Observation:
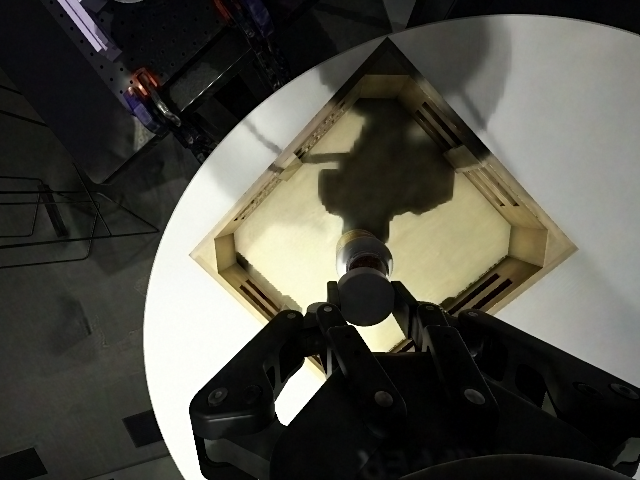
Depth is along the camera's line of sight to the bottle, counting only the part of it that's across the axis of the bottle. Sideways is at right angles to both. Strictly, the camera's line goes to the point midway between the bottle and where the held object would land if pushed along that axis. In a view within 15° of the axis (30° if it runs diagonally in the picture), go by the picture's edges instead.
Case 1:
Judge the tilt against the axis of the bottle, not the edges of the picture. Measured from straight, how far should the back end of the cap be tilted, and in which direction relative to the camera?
7°, toward the camera
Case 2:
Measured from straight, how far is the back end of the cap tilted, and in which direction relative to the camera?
7°, away from the camera
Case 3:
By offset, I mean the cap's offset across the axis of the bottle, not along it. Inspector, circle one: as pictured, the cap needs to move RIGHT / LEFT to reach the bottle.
Right
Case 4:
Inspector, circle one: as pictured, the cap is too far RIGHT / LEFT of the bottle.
Left
